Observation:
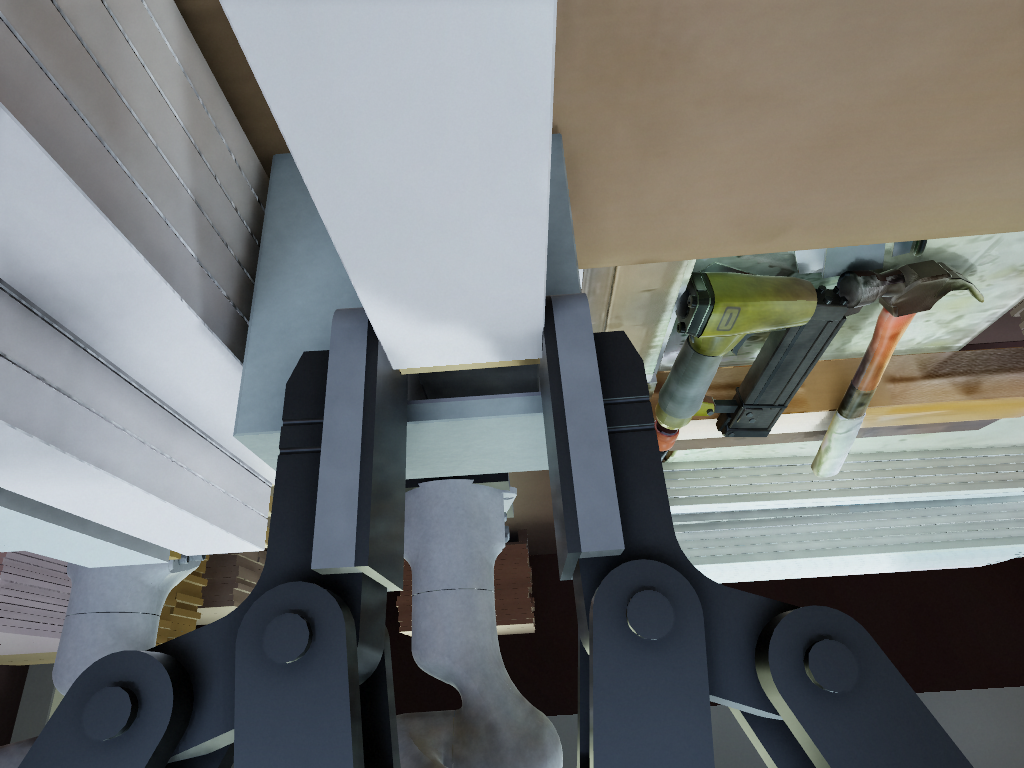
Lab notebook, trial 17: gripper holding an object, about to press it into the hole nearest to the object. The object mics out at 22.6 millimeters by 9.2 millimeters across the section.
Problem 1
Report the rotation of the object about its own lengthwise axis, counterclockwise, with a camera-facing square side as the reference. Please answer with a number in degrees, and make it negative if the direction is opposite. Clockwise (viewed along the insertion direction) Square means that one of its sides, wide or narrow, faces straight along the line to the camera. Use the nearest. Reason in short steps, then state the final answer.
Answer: Across its leading end, its midline runs from (400, 361) to (539, 351)
Square to the camera, that would run from (401, 370) to (538, 343)
So it's rolled about 7° clockwise
So: -7
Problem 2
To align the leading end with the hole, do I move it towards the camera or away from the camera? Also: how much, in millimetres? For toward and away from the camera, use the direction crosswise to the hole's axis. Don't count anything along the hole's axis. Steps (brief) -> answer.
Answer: Leading end at (470, 356), hole at (474, 370)
Gap along the axis ≈ 8.3 mm
Pushed straight in, it lands at (474, 379)
Its miss has a component of 8.7 px towards the camera
Scale that way ≈ 5.12 px/mm
Offset = 8.7 / 5.12 = 1.7 mm
So: Away, 1.7 mm
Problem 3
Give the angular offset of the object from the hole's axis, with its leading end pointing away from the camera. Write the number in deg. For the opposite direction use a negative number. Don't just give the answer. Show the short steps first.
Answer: Leading end at (470, 356)
50 mm back along its center line: (421, 107)
If it were straight, that would be at (415, 95)
The difference has a component of 12.3 px towards the camera
At about 7.81 px/mm, that's 12.3 / 7.81 = 1.6 mm
Its rear end leans asin(1.6 / 50) = 2° that way, so its leading end points away from the camera
So: +2
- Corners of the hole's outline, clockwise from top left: (407, 350), (538, 341), (543, 391), (407, 400)
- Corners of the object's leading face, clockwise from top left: (400, 348), (538, 338), (541, 364), (400, 375)
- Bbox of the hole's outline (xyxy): [407, 341, 543, 400]
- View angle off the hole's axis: 27°
